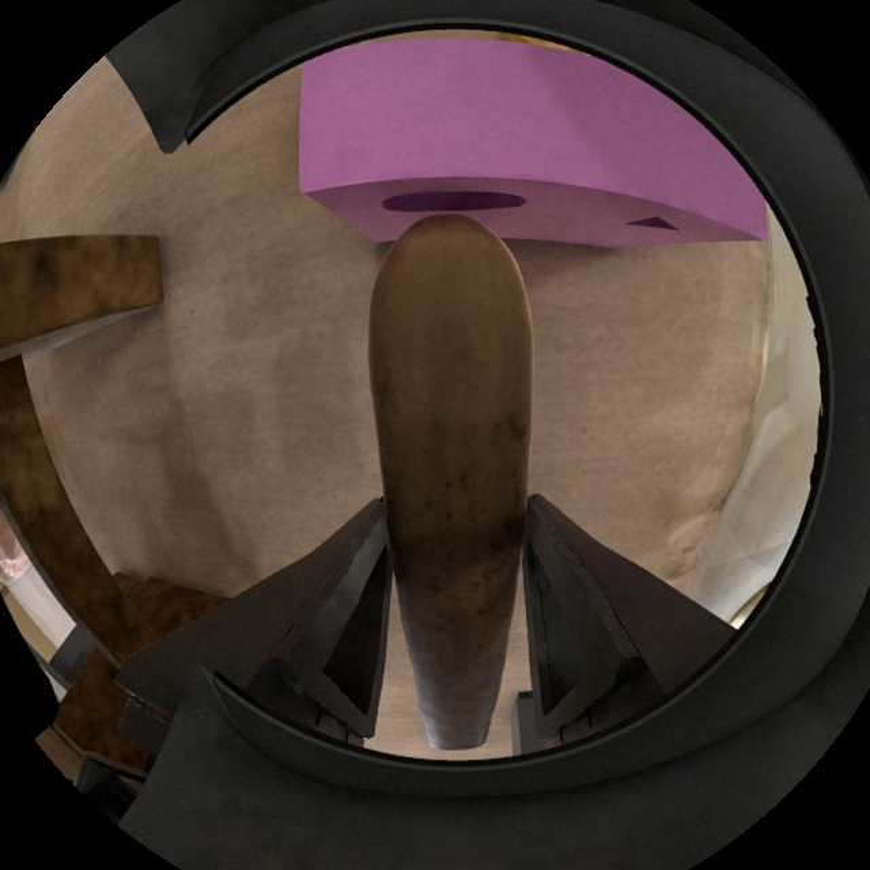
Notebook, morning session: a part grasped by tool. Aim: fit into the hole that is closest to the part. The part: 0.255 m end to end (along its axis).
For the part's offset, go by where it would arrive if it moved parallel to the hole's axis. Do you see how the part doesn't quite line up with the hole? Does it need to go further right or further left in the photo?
It needs to go further right.

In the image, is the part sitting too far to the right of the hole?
No

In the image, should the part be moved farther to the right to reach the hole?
Yes

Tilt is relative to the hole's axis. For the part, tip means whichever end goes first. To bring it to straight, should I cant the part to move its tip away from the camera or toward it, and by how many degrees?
Tip toward the camera, 3°

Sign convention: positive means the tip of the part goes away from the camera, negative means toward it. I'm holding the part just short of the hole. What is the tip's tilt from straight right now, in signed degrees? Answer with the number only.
3

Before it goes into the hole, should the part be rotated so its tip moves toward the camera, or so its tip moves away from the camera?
It should be rotated so its tip moves toward the camera.
